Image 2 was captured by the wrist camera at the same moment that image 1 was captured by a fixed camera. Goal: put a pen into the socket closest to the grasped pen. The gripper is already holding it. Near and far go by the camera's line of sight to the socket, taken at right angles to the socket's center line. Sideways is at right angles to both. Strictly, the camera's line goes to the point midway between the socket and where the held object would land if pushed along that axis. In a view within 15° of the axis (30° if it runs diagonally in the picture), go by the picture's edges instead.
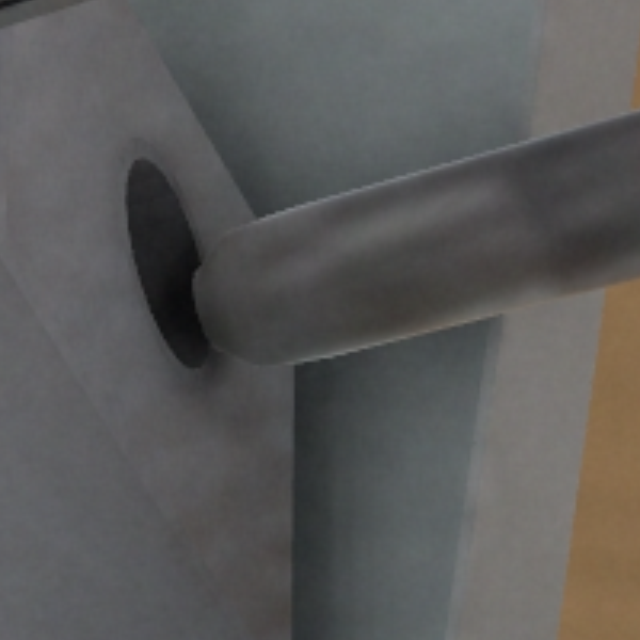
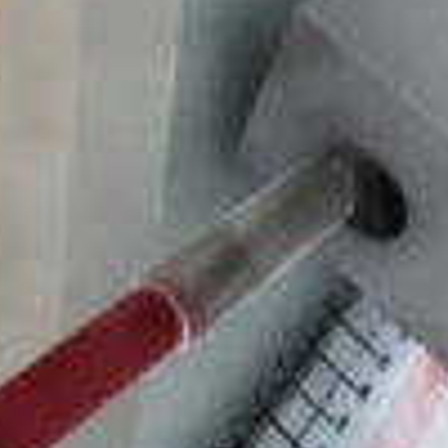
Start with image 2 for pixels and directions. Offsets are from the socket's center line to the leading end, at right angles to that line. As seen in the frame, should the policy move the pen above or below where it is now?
Below
